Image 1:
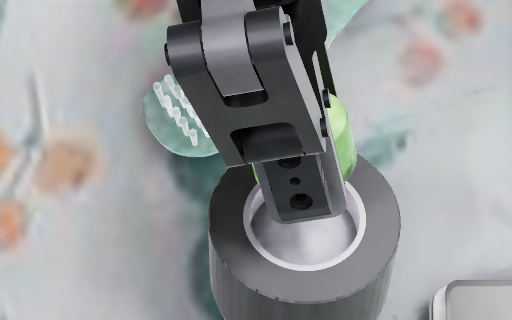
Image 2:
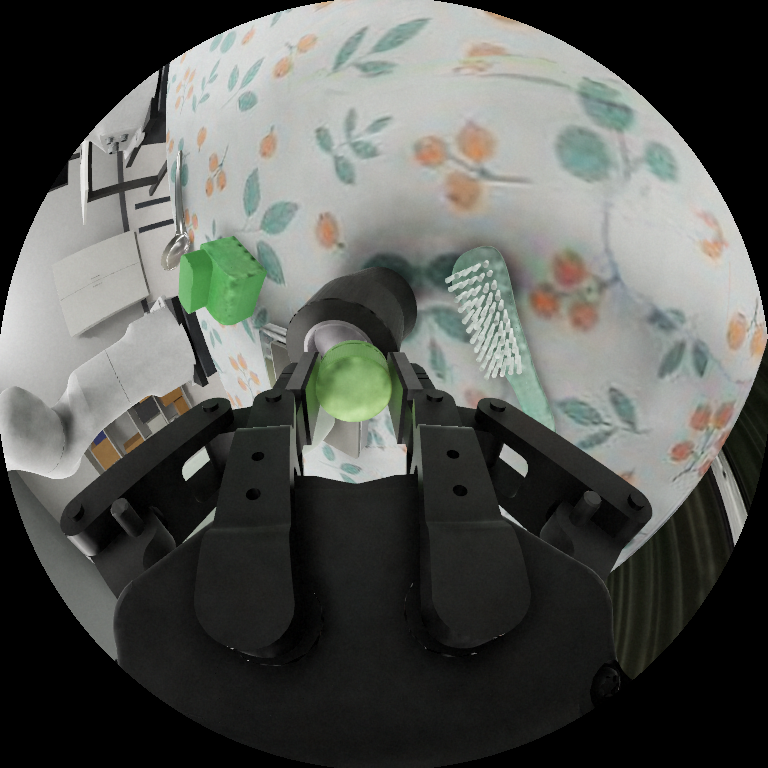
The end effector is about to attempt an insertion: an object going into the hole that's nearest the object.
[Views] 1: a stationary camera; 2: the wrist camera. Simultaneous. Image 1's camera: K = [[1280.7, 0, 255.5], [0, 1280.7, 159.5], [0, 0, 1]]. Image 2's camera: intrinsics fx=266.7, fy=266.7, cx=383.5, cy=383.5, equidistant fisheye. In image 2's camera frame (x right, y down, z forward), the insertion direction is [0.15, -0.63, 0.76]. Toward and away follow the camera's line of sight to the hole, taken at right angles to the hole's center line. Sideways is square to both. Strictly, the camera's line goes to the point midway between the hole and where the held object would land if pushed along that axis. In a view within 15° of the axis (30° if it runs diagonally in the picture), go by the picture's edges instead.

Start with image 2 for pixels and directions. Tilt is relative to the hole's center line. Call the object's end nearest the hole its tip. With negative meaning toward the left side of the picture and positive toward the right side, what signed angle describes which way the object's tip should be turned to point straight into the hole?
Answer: +9°

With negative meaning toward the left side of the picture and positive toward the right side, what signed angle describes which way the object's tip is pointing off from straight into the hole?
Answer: -9°

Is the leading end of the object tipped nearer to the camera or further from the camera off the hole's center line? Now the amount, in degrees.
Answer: 16° further

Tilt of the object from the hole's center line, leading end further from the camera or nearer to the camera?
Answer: further

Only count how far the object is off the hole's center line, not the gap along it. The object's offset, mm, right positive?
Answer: 9.7 mm

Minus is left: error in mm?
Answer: 9.7 mm

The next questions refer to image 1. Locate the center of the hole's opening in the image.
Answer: [304, 216]

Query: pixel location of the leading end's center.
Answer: [305, 163]

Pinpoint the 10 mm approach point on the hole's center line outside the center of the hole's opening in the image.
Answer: [306, 199]

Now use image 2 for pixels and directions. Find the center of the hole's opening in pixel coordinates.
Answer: [338, 353]

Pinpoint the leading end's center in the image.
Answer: [353, 372]

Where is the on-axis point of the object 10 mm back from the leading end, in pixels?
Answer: [353, 383]

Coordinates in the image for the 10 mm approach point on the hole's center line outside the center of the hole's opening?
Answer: [332, 366]

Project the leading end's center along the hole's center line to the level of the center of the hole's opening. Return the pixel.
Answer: [360, 356]

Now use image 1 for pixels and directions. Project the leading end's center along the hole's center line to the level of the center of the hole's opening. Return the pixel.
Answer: [303, 187]

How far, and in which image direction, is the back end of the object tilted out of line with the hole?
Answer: 13° to the left

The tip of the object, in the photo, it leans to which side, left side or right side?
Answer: right
